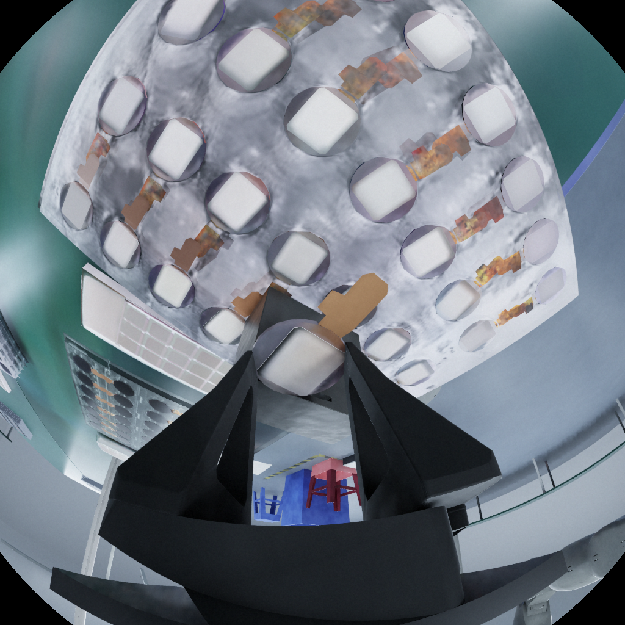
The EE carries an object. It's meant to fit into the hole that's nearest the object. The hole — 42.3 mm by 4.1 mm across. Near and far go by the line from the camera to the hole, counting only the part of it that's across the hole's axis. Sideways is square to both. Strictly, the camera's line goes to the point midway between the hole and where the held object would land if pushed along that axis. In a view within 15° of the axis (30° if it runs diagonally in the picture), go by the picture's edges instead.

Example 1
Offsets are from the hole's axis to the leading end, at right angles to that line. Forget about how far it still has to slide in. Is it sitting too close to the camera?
Yes
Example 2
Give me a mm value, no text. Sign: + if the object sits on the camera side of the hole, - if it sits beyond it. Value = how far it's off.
20
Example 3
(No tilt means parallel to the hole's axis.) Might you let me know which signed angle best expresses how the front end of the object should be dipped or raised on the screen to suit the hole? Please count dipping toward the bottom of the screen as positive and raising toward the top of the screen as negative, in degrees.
-3°
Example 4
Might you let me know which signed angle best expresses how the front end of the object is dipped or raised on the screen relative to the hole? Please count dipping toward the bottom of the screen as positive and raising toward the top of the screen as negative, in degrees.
+3°
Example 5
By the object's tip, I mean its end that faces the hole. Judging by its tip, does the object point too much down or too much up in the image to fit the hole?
down
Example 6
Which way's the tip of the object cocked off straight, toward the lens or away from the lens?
Toward
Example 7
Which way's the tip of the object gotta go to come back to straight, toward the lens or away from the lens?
Away
